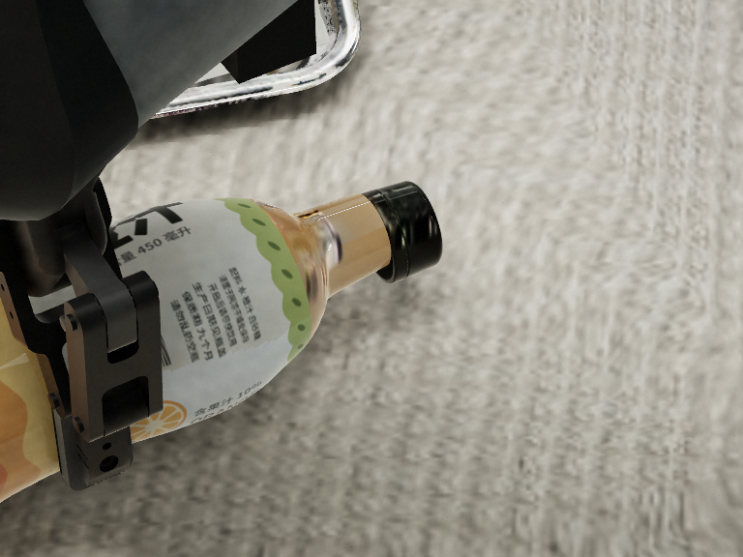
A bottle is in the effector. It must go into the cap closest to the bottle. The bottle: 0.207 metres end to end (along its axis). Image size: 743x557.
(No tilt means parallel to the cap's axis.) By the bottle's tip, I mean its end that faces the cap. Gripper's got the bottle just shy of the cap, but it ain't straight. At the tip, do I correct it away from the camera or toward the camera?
Toward

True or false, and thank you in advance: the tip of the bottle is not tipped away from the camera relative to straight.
False

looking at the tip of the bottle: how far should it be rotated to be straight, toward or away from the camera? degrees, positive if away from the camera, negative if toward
-4°

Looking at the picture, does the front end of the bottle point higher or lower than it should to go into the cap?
higher

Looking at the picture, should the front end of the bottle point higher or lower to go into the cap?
lower

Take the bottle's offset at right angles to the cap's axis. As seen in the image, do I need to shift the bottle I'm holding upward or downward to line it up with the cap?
downward

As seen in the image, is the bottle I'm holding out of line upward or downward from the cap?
upward

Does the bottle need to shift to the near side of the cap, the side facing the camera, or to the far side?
far

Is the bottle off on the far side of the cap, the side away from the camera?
No

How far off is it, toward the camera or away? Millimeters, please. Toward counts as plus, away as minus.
+6.2 mm
